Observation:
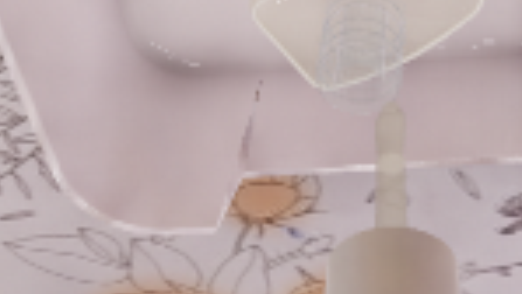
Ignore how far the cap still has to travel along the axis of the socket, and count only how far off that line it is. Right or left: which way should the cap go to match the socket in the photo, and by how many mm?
Left, 4.4 mm
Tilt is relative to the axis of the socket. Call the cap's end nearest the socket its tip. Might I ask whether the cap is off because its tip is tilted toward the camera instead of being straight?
Yes
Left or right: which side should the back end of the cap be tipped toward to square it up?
Left
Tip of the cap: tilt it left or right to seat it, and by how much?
Right by 4°
